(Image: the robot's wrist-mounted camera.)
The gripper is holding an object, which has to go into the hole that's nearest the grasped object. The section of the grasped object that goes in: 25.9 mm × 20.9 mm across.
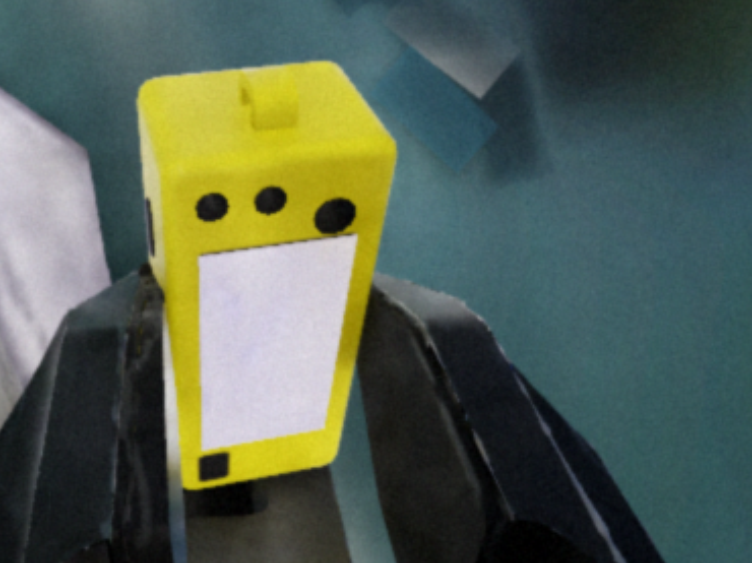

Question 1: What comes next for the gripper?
Swing the object's rear end 7° away from the viewer, pivoting on its leading end. Twist it 9° clockwise, as seen from its rear end. Shift the object 11.0 mm to the left. Then guide it straight in.
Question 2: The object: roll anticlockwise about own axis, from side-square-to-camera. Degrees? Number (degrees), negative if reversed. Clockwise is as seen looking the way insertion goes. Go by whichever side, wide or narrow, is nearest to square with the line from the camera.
+16
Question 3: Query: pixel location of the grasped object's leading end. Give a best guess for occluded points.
(244, 430)
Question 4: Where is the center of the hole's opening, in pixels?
(181, 461)
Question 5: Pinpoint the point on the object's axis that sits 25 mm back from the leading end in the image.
(250, 327)
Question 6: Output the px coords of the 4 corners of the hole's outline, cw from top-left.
(103, 415), (255, 409), (269, 514), (94, 522)
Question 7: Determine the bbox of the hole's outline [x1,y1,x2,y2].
[94, 409, 269, 522]
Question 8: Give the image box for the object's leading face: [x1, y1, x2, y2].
[160, 373, 336, 496]
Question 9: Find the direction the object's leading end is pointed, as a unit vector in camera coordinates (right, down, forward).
[0.00, 0.73, 0.68]
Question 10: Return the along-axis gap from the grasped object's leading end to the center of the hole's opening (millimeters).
8.4
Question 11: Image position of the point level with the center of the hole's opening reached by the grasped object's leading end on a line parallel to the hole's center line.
(243, 463)
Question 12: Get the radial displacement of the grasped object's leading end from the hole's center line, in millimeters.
11.0
